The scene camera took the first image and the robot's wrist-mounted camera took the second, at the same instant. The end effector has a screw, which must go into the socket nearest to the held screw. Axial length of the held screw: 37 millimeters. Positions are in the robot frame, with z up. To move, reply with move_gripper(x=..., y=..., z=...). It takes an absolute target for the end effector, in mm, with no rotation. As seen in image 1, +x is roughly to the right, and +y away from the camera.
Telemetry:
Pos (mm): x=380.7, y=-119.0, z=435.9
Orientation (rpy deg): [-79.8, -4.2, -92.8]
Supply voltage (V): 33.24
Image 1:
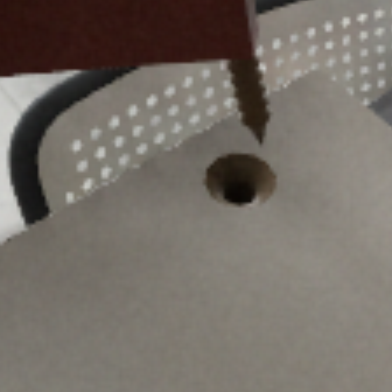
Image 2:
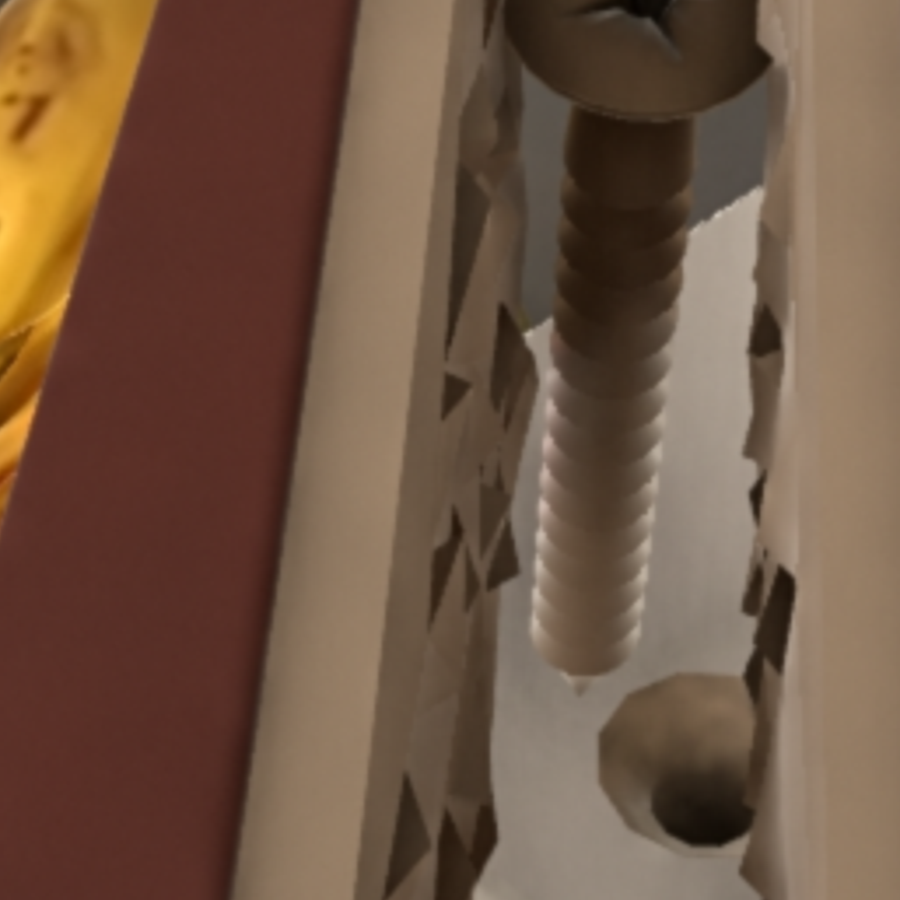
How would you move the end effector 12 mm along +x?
move_gripper(x=392.7, y=-119.0, z=435.9)
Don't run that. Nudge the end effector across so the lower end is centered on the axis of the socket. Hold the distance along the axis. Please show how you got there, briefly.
Now at x=380.7, y=-119.0, z=435.9
Move by x=-2.0, y=-4.5, z=0.0
x: 380.7 - 2.0 = 378.7
y: -119.0 - 4.5 = -123.5
z: 435.9 + 0.0 = 435.9
=> move_gripper(x=378.7, y=-123.5, z=435.9)
